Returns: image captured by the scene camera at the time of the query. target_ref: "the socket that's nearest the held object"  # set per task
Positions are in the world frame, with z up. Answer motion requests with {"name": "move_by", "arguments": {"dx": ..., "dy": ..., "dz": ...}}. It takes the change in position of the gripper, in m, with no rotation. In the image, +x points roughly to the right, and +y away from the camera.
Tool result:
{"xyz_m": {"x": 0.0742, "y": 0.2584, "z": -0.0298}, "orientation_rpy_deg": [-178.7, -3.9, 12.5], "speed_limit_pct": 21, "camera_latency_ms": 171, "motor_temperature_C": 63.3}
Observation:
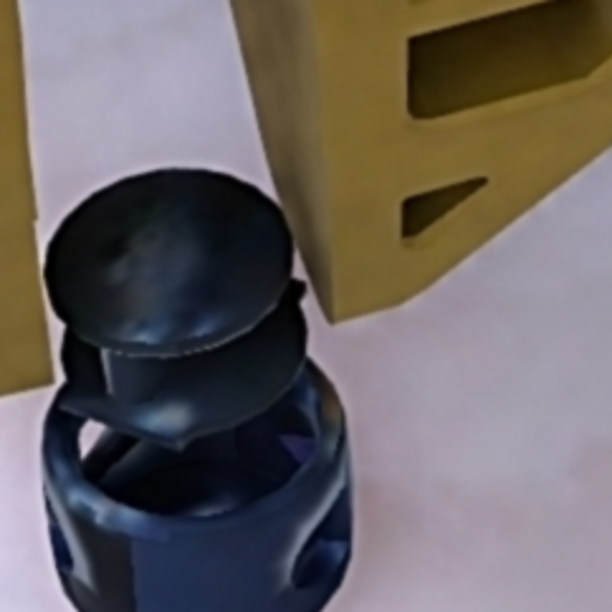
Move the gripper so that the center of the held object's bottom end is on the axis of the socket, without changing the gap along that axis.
{"name": "move_by", "arguments": {"dx": 0.0002, "dy": -0.0031, "dz": 0.0000}}
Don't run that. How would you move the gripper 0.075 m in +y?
{"name": "move_by", "arguments": {"dx": 0.0000, "dy": 0.0750, "dz": 0.0000}}
